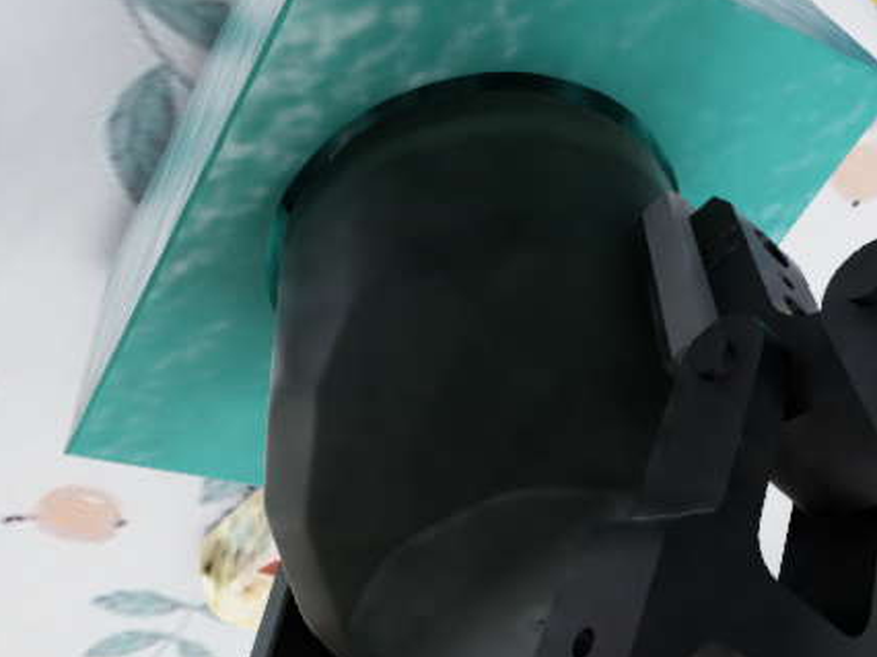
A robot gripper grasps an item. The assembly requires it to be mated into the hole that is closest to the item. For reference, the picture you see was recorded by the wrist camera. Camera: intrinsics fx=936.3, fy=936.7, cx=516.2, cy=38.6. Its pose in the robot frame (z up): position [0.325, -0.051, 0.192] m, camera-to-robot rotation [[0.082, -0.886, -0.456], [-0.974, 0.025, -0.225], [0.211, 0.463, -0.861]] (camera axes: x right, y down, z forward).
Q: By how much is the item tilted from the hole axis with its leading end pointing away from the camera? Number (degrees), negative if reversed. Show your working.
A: If it were straight, the item would be seen about 43° from end-on
It's seen about 39° from end-on
Its tail end leans 43 - 39 = 4° closer to the camera, so its leading end points farther from the camera
=> +4

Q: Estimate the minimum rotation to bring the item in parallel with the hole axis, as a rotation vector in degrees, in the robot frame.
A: [5, -2, 0]

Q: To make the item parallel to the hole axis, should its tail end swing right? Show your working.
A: Leading end at (487, 269)
50 mm back along its center line: (521, 496)
If it were straight, that would be at (551, 503)
The difference has a component of 27.0 px left
At about 7.04 px/mm, that's 27.0 / 7.04 = 3.8 mm
Its tail end leans asin(3.8 / 50) = 4° that way, so its leading end points right
=> Yes

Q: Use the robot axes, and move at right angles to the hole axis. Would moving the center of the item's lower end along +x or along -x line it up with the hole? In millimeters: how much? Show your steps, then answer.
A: Move right ≈ -0.3 mm, along [0.27, -0.96, 0.00]
Move farther from the camera ≈ 0.3 mm, along [-0.96, -0.27, 0.00]
x: -0.3 × 0.27 + 0.3 × -0.96 = -0.4 mm
=> -x, 0.4 mm

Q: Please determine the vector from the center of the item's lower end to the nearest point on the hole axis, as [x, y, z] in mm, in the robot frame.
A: [-0.4, 0.2, 0.0]

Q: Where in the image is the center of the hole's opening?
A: (482, 254)

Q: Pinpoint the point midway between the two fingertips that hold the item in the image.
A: (517, 392)

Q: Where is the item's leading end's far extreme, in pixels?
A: (525, 411)

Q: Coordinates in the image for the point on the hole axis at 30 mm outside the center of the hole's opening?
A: (514, 373)

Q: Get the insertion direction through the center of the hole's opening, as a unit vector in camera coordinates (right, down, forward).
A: [-0.21, -0.46, 0.86]

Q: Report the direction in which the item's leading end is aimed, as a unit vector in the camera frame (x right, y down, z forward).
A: [-0.12, -0.43, 0.90]

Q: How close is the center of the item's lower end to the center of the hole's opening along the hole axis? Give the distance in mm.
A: 4.6 mm

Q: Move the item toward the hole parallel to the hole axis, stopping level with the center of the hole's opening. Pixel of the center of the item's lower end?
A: (483, 253)
